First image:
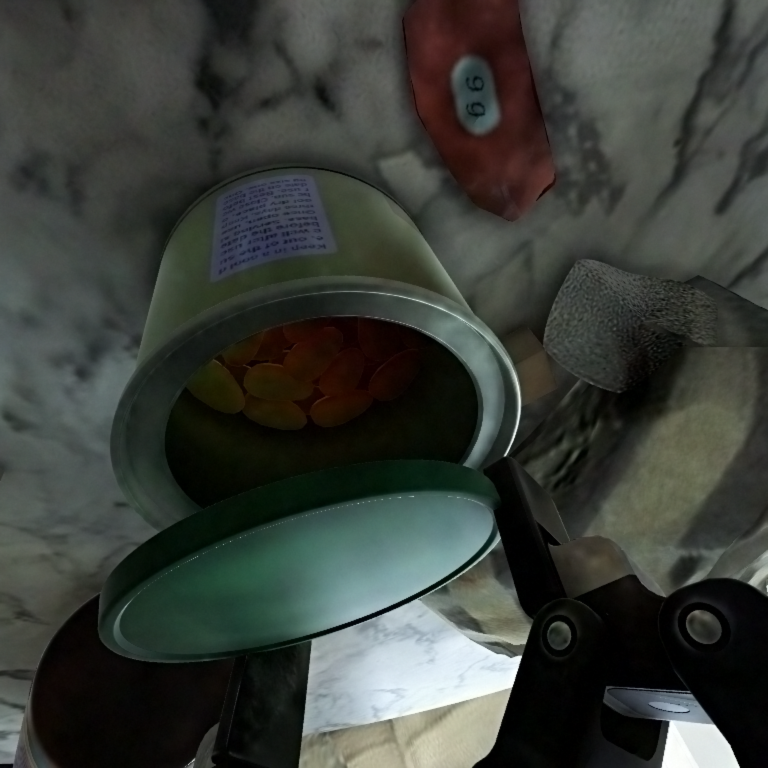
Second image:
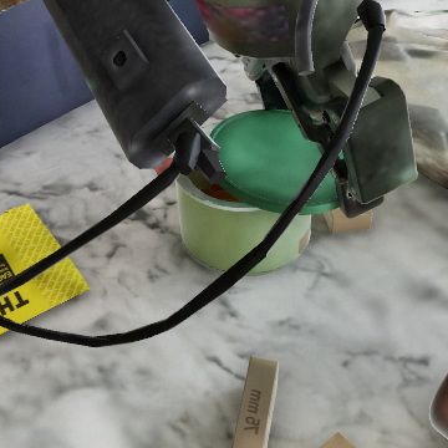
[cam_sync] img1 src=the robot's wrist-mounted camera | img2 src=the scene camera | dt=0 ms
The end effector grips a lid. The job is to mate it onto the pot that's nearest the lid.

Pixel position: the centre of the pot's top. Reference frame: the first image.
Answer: (335, 460)

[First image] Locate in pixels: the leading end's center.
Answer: (320, 564)

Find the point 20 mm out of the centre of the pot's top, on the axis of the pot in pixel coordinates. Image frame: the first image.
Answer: (352, 542)

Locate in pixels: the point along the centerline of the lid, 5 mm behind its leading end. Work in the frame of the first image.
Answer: (324, 585)

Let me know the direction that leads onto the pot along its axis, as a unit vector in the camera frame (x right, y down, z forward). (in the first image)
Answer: [-0.23, -0.65, 0.73]

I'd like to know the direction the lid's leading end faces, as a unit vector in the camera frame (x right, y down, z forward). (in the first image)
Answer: [-0.29, -0.75, 0.59]

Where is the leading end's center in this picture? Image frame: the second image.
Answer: (281, 161)

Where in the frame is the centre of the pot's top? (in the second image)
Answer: (243, 159)

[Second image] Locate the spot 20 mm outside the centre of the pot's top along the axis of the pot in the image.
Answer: (242, 134)

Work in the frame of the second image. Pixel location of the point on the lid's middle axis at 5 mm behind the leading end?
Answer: (283, 155)

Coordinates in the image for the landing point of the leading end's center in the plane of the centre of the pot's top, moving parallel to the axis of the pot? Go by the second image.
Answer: (280, 173)

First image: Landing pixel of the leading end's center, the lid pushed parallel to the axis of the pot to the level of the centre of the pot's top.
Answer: (315, 529)

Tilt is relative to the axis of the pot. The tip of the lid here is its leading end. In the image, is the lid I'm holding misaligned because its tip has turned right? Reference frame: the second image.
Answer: No

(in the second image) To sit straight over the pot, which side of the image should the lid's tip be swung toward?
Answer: Right

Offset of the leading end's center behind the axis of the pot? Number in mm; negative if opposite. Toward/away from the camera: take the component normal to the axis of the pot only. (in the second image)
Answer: -12.9

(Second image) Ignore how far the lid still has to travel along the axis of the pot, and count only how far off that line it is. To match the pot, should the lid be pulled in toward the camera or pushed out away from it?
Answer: Pushed out

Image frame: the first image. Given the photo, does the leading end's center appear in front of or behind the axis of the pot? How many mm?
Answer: 24.6 mm behind

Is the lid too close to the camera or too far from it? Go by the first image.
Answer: Too far

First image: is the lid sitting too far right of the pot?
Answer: no

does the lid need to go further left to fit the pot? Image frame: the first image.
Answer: no
